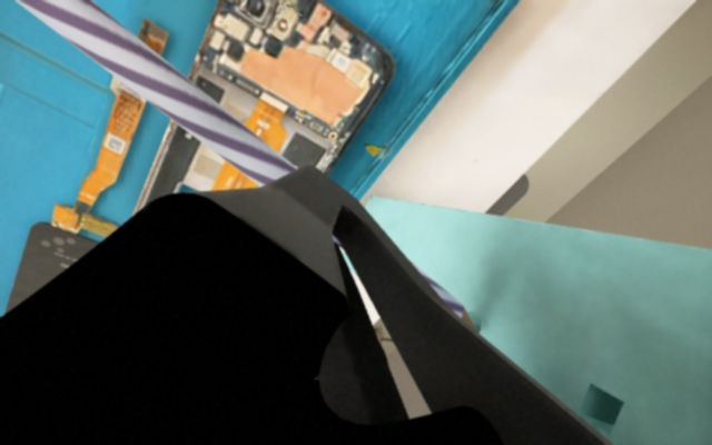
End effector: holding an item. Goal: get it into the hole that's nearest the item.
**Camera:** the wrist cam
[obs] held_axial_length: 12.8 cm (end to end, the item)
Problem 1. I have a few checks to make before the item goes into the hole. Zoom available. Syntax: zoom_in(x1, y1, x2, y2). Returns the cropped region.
zoom_in(420, 270, 540, 390)
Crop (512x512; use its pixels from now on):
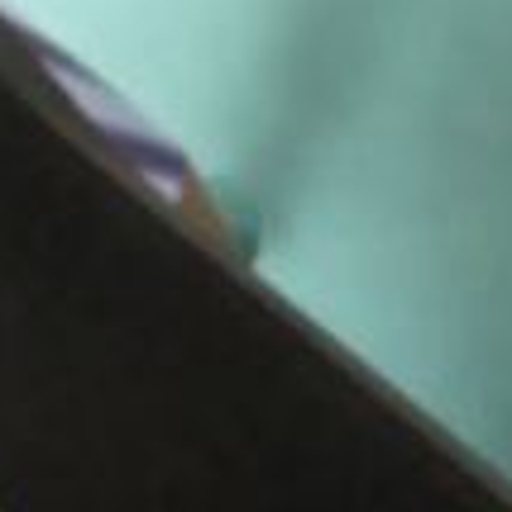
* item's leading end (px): (219, 255)
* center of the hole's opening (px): (207, 239)
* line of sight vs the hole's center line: 46.0°
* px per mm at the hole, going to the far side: 11.4
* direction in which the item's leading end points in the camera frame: [0.72, 0.59, 0.37]
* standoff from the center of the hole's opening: 3 mm
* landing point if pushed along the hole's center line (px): (252, 268)
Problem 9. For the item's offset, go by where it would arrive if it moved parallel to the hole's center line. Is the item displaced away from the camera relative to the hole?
No
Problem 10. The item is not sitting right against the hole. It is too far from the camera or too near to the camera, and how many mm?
Too near to the camera, by 4 mm.
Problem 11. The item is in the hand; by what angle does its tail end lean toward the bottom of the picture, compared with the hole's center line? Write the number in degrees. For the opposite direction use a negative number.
-11.6
